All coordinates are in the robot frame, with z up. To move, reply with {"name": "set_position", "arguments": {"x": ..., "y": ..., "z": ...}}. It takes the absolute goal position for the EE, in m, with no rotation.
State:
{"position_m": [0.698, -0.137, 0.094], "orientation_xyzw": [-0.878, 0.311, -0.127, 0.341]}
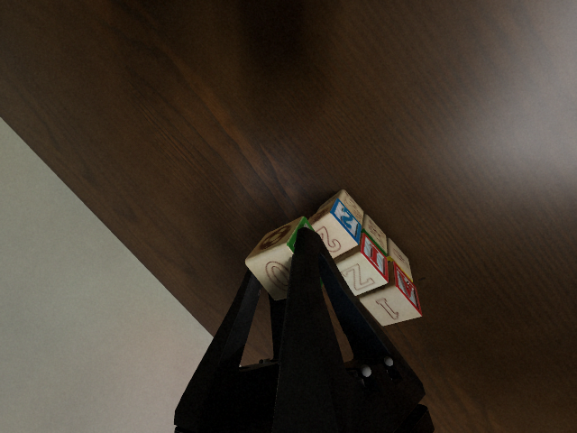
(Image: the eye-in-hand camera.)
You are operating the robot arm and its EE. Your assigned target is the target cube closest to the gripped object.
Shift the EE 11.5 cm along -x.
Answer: {"name": "set_position", "arguments": {"x": 0.583, "y": -0.137, "z": 0.094}}
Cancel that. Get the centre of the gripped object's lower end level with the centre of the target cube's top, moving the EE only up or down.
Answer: {"name": "set_position", "arguments": {"x": 0.698, "y": -0.137, "z": 0.075}}
